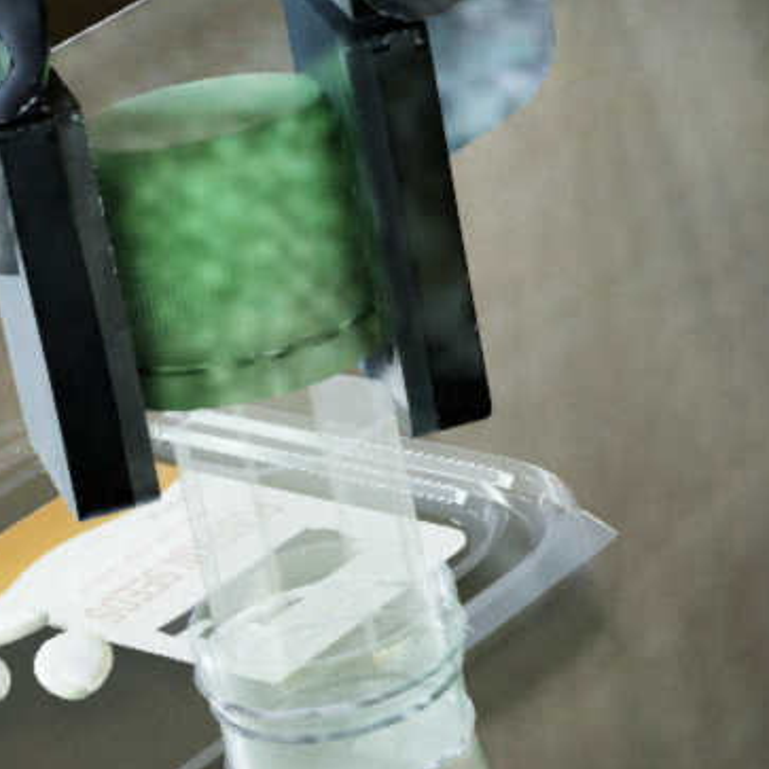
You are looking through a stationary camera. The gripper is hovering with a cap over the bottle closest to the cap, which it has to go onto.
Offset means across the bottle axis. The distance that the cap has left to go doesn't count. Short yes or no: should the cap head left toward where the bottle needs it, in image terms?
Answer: No
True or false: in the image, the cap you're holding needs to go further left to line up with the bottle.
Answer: False
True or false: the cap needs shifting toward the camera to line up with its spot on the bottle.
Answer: True
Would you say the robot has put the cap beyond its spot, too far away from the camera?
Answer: Yes
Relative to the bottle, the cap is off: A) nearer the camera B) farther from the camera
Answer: B
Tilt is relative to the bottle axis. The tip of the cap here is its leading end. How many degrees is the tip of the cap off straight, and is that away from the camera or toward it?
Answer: 6°, toward the camera
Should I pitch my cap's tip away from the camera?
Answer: Yes.
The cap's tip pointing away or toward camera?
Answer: toward
